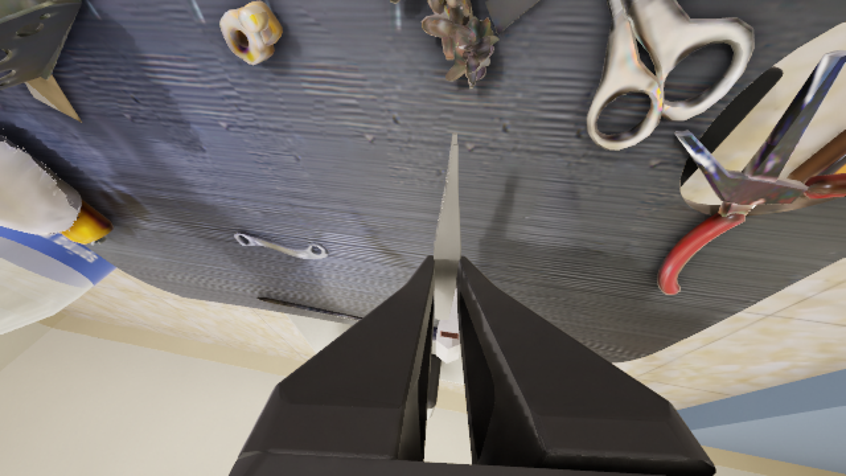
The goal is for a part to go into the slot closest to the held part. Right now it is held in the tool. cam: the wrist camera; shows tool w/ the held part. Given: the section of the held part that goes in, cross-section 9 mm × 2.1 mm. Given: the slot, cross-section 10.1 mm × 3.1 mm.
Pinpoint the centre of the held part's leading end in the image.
(442, 318)
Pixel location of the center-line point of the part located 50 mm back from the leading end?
(445, 276)
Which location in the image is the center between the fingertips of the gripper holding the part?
(445, 267)
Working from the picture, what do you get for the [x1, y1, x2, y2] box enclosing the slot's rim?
[440, 331, 457, 338]
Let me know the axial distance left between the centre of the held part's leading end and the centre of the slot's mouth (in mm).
16 mm
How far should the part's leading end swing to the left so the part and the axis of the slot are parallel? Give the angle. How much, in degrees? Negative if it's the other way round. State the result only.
-1
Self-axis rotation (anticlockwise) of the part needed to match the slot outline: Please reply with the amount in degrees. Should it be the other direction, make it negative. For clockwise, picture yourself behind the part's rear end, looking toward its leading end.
-7
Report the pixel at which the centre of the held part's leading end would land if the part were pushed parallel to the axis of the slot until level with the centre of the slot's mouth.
(441, 329)
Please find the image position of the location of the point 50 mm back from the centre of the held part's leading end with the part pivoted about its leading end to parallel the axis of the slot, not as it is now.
(444, 267)
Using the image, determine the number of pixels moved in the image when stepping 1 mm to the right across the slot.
1.6
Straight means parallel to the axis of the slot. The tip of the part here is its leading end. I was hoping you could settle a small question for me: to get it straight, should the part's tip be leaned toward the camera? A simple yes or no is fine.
Yes
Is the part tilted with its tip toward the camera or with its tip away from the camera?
It's tilted 5° with its tip away from the camera.
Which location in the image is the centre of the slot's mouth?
(449, 334)
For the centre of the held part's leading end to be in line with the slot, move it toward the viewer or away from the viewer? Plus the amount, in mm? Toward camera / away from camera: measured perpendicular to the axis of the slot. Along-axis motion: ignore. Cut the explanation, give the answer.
Toward, 3 mm
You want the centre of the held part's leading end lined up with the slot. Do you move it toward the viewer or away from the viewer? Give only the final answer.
Toward
